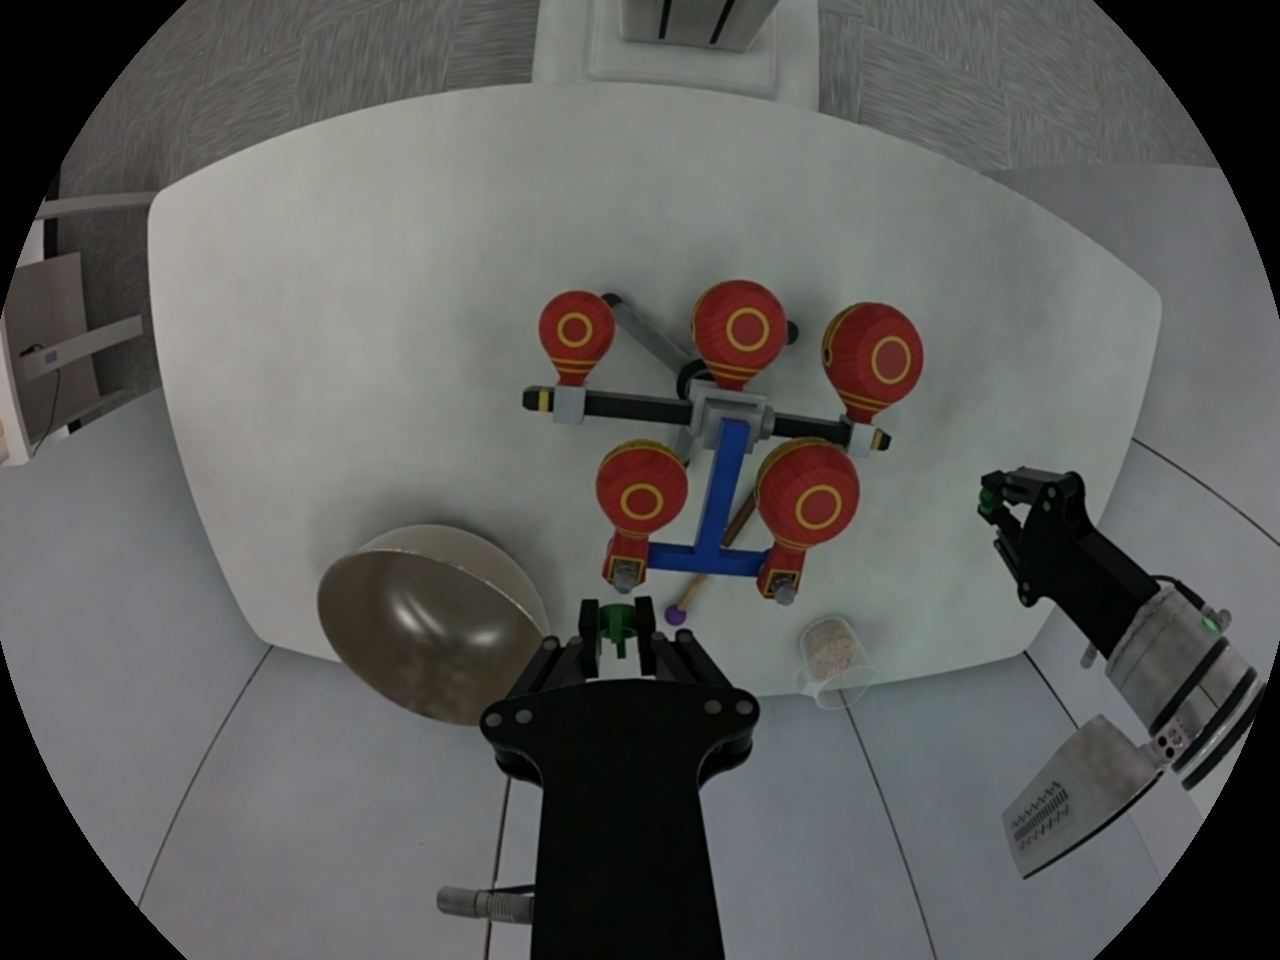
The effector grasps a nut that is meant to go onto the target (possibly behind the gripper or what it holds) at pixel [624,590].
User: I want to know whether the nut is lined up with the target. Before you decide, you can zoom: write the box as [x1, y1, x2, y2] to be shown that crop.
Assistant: [570, 570, 670, 670]
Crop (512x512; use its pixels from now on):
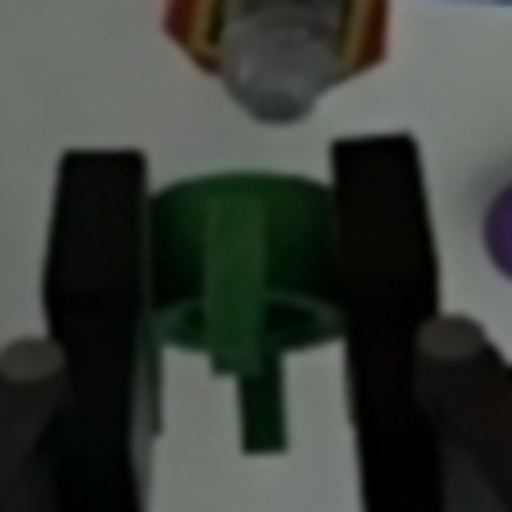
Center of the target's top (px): (279, 106)
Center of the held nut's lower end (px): (246, 205)
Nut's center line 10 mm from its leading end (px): (248, 316)
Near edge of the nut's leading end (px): (247, 167)
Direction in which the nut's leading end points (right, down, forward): [-0.04, -0.80, 0.60]
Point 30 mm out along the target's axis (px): (278, 349)
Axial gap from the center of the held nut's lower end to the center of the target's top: 13.1 mm
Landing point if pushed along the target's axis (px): (247, 106)
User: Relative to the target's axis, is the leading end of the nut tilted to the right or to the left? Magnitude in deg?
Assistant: 2° left
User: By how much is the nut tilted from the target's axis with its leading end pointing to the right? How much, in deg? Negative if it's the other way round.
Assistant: -2
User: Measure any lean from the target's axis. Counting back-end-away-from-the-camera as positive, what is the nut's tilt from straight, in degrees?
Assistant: 26 degrees
